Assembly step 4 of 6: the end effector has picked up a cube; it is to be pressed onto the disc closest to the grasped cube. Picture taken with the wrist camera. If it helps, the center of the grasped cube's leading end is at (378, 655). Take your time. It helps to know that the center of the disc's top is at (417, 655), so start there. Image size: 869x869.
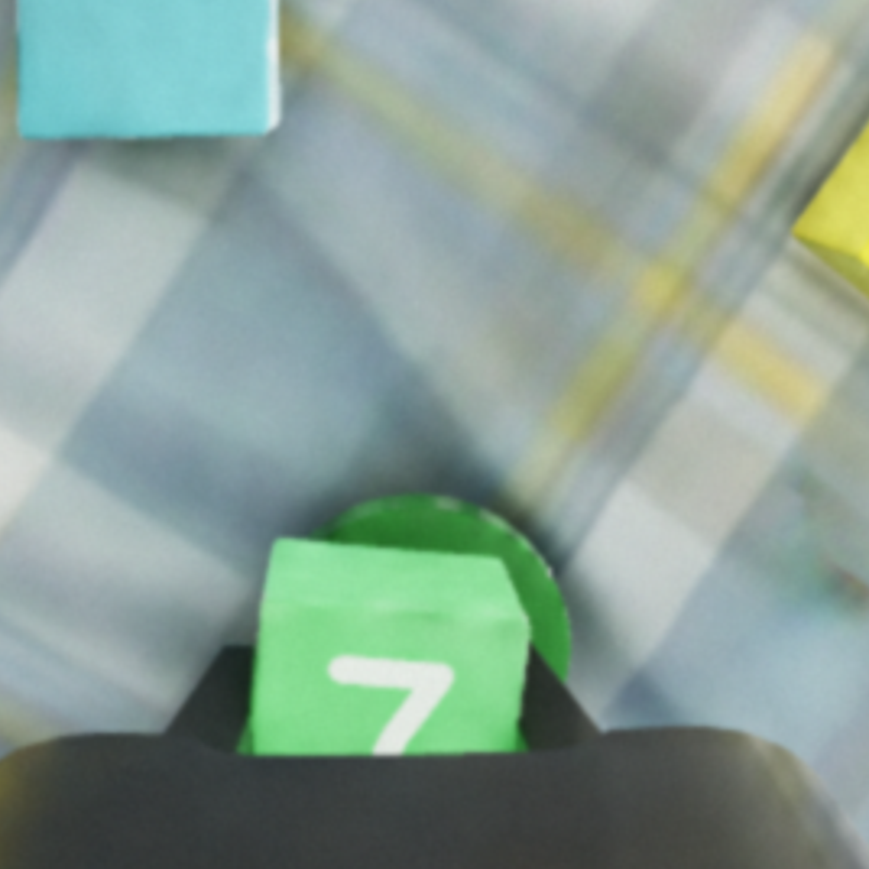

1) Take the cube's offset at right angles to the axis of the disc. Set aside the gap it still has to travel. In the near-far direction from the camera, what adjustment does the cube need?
Move it farther from the camera.
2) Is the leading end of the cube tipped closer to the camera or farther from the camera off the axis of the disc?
Farther
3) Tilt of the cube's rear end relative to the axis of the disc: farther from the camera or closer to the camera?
Closer
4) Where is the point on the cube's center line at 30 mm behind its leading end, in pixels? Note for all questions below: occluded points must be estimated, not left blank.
(384, 738)
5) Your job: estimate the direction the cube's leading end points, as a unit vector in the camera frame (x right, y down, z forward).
[-0.06, -0.04, 1.00]
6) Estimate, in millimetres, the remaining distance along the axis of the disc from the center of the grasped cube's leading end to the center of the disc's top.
12.4 mm
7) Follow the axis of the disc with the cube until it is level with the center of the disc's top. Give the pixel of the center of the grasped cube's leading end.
(376, 621)
